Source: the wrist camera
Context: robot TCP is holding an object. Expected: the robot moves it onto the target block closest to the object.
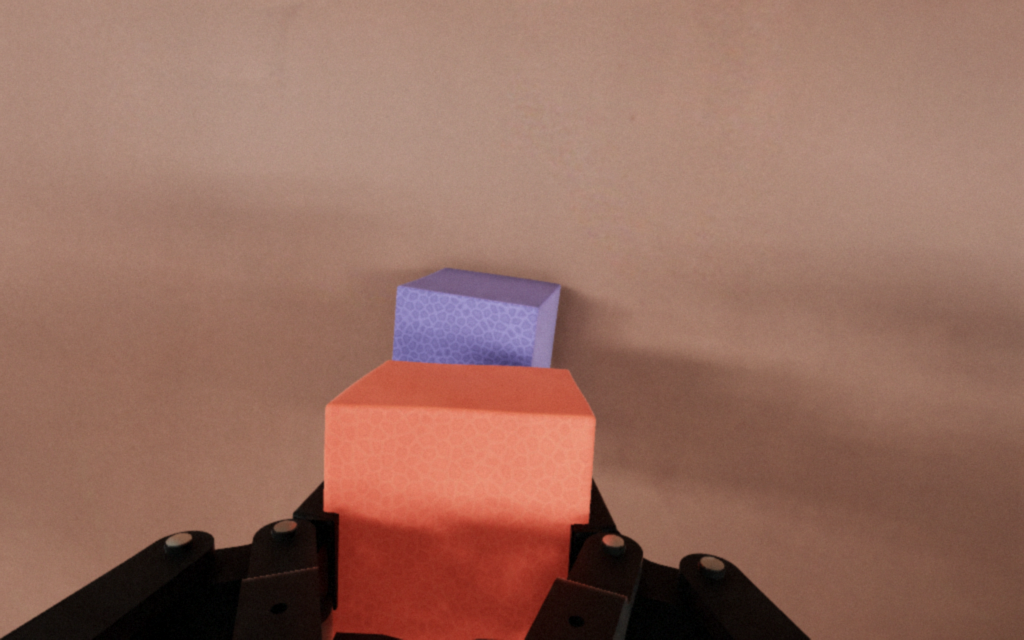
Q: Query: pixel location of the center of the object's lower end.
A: (473, 453)
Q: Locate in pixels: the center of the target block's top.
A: (458, 367)
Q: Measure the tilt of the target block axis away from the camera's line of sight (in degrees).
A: 25
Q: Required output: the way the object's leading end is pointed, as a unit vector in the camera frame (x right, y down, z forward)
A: [0.01, -0.09, 1.00]
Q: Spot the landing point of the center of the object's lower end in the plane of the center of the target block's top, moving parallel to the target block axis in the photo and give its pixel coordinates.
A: (504, 406)
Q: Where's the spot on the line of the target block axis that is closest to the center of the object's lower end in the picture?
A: (417, 405)
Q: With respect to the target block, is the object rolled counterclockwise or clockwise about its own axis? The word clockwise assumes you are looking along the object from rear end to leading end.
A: Counterclockwise
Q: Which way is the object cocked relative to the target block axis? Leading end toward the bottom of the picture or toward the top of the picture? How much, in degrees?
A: 7° down
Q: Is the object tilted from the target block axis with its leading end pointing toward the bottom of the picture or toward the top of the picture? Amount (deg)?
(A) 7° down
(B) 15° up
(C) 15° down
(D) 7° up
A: A
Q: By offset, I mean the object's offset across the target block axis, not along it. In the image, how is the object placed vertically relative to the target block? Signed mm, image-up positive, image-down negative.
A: -15.4 mm
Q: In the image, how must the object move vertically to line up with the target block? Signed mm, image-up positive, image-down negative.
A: +15.4 mm
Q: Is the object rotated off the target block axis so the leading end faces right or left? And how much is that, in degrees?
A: 12° left
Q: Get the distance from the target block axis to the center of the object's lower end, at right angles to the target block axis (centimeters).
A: 2.46
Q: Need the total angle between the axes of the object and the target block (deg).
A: 14
